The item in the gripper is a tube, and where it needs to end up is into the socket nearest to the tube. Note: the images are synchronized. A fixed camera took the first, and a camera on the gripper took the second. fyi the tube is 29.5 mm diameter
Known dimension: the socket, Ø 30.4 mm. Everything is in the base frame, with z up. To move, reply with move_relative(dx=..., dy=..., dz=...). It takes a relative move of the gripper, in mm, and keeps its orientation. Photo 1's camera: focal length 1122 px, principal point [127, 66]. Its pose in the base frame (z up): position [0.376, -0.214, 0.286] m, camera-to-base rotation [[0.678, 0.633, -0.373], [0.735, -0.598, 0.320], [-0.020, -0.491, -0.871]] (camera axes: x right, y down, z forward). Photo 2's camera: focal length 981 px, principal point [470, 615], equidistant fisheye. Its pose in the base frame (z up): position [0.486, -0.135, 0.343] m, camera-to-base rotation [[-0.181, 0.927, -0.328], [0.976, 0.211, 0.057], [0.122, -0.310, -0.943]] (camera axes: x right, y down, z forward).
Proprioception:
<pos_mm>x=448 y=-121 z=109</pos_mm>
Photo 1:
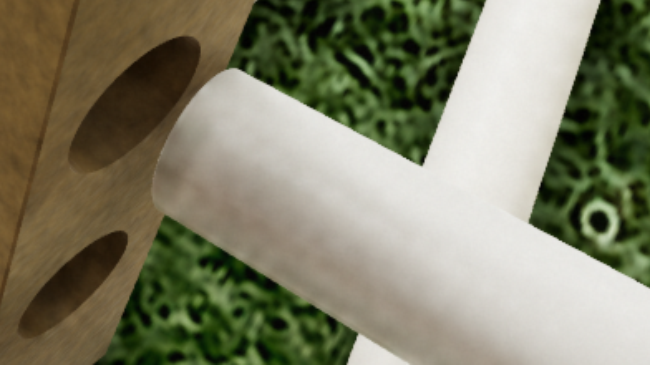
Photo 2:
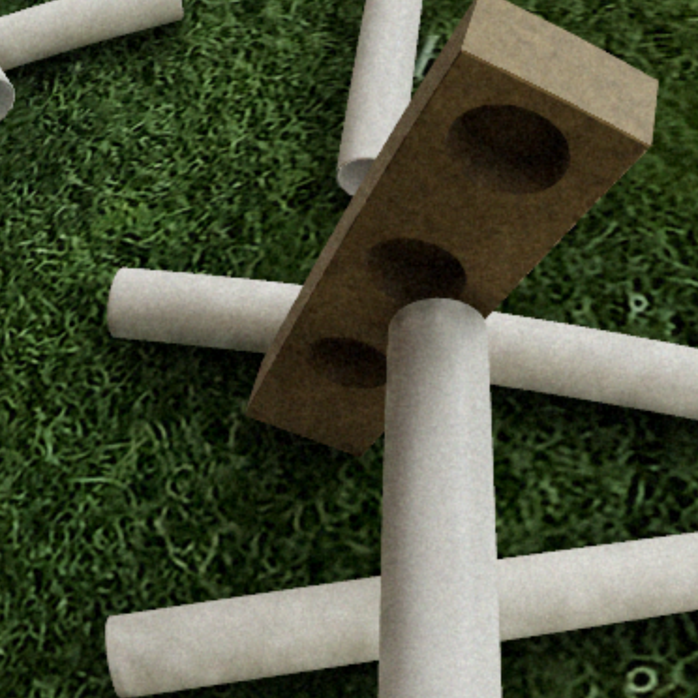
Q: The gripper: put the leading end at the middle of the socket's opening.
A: move_relative(dx=-6, dy=-10, dz=18)
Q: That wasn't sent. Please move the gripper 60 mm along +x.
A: move_relative(dx=60, dy=0, dz=0)
